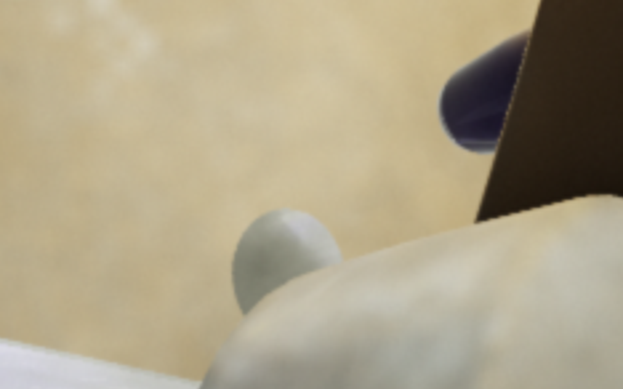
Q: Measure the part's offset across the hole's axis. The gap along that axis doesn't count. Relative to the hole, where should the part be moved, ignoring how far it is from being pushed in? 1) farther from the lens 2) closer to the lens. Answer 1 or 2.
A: 1

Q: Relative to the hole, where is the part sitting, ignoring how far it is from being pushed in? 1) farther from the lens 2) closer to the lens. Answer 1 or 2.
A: 2

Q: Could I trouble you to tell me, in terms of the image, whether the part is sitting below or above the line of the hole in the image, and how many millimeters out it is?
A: Above, 7.3 mm

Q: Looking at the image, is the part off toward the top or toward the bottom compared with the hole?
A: It's off toward the top of the image.
